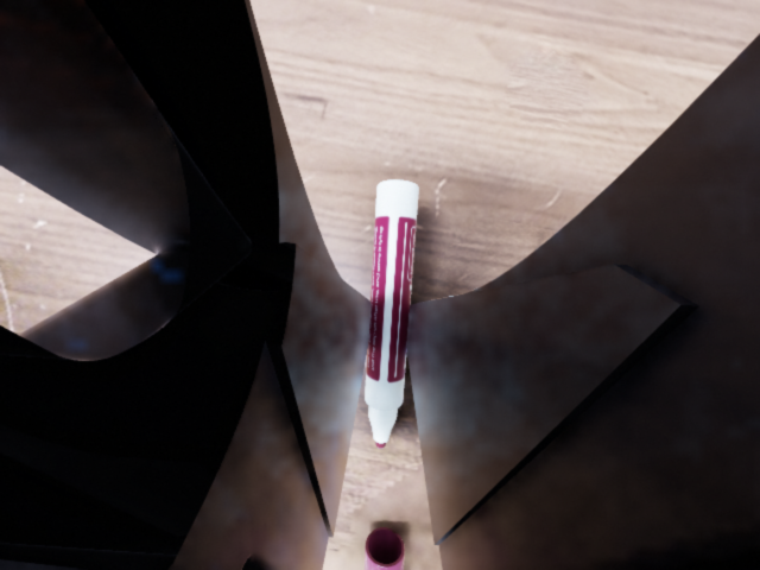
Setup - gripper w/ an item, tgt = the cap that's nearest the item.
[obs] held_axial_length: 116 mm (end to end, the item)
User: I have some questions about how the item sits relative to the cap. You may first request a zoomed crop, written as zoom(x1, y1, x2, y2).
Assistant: zoom(200, 310, 460, 570)
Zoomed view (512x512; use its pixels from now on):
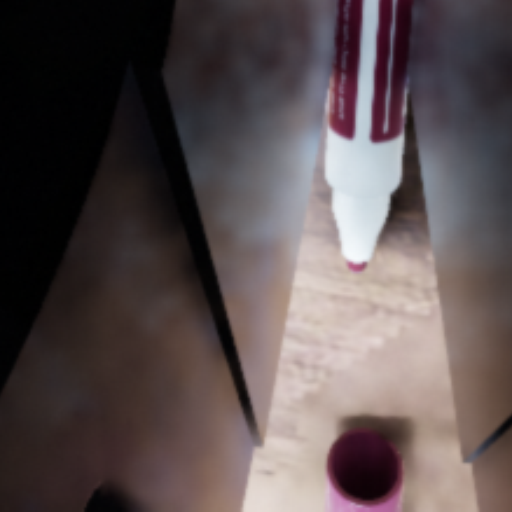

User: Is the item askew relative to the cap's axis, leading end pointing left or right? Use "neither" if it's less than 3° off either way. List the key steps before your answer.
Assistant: Leading end at (356, 269)
50 mm back along its center line: (370, 66)
If it were straight, that would be at (368, 54)
The difference has a component of 3.2 px right
At about 4.3 px/mm, that's 3.2 / 4.3 = 0.7 mm
Its back end leans asin(0.7 / 50) = 1° that way, so its leading end points left
Answer: neither

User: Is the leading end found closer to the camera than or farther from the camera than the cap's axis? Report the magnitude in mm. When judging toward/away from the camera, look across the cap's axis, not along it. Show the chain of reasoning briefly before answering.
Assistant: Leading end at (356, 269), cap at (365, 464)
Gap along the axis ≈ 35.7 mm
Pushed straight in, it lands at (347, 433)
Its miss has a component of 28.5 px farther from the camera
Scale that way ≈ 4.42 px/mm
Offset = 28.5 / 4.42 = 6.4 mm
Answer: Farther, 6.4 mm

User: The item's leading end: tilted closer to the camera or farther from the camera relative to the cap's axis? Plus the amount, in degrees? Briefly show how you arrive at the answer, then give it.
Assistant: If it were straight, the item would be seen about 60° from end-on
It's seen about 48° from end-on
Its back end leans 60 - 48 = 12° closer to the camera, so its leading end points farther from the camera
Answer: Farther, 12°
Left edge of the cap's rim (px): (332, 460)
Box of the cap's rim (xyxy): [332, 432, 398, 500]
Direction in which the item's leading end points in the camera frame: [-0.06, 0.99, 0.13]
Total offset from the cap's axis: 7.8 mm
